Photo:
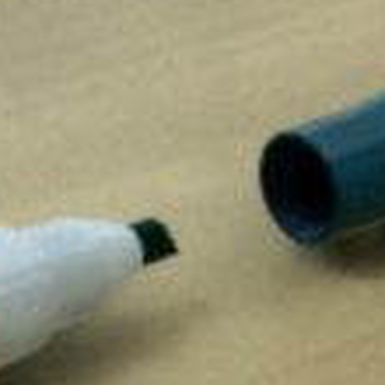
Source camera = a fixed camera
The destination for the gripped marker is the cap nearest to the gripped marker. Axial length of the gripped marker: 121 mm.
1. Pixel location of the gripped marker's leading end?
(172, 239)

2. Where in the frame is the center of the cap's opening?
(298, 188)

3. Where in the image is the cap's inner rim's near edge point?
(330, 177)

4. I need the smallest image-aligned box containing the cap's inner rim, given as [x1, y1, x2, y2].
[262, 137, 334, 240]

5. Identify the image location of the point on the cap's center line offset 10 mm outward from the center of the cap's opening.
(237, 210)

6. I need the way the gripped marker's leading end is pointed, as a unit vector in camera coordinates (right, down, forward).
[0.76, -0.27, 0.60]

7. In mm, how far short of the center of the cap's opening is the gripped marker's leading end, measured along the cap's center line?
19.3 mm

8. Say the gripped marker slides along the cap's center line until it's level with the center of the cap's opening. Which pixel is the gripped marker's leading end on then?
(291, 197)

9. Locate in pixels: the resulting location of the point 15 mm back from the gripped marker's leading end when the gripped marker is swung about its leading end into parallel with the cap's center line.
(77, 274)

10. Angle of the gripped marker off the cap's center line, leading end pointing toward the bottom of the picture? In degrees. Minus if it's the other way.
0

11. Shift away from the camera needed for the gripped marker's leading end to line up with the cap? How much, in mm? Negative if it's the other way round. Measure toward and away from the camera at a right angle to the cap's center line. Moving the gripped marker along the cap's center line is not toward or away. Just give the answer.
-1.8

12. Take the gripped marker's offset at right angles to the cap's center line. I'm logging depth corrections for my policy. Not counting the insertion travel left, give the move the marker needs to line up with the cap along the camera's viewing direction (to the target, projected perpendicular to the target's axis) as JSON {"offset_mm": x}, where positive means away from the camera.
{"offset_mm": -1.8}
